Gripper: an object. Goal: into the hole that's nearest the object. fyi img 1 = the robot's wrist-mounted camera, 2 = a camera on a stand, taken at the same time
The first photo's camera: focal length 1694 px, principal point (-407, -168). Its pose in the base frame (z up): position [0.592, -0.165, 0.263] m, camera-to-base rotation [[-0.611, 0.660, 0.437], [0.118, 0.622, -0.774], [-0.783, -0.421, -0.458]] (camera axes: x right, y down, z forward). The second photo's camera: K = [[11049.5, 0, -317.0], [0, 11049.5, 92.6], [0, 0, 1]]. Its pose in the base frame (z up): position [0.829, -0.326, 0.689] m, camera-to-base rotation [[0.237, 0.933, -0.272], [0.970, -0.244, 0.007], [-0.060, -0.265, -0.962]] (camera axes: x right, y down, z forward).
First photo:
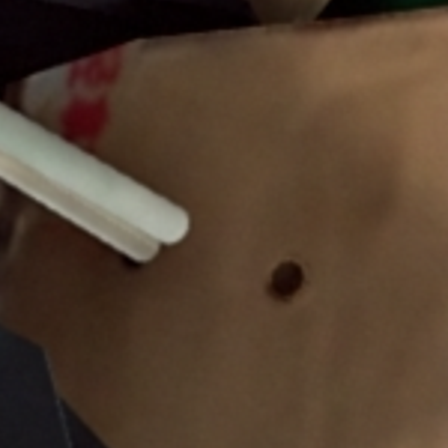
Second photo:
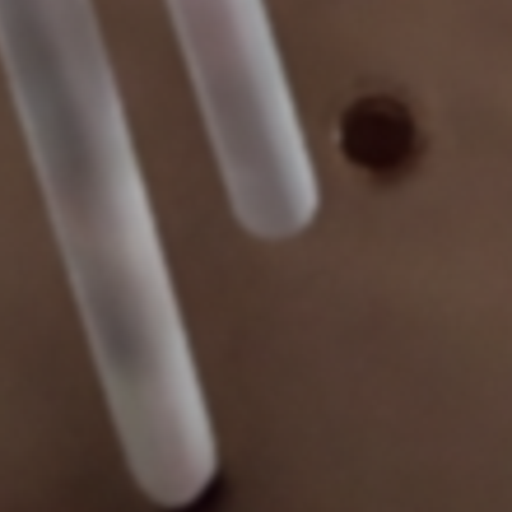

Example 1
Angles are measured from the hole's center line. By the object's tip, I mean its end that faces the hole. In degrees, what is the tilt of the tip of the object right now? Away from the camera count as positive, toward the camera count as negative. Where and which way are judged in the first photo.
-3°
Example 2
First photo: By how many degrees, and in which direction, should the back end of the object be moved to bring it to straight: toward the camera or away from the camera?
3°, toward the camera
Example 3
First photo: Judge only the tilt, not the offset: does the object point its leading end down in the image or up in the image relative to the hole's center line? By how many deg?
2 degrees down
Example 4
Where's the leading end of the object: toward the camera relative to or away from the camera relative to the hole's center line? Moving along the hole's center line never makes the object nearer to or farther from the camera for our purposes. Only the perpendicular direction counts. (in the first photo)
Away
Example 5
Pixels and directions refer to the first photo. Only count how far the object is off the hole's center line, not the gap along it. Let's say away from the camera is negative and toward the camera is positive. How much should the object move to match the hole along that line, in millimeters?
+9 mm
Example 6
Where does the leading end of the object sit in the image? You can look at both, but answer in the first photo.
(176, 227)
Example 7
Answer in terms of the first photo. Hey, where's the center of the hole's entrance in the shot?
(287, 278)
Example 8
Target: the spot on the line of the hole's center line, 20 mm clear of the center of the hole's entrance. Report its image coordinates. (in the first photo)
(187, 227)
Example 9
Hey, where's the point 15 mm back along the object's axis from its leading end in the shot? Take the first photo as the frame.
(97, 181)
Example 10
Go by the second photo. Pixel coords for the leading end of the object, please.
(275, 201)
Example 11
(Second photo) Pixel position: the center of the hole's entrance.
(376, 133)
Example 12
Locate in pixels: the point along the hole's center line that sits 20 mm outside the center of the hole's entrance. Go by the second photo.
(376, 39)
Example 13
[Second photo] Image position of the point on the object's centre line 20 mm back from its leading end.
(248, 111)
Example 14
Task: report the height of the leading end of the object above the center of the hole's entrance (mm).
11
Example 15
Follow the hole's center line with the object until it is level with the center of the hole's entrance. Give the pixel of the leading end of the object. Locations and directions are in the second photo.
(277, 251)
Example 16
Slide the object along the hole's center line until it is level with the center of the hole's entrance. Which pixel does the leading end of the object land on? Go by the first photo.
(230, 254)
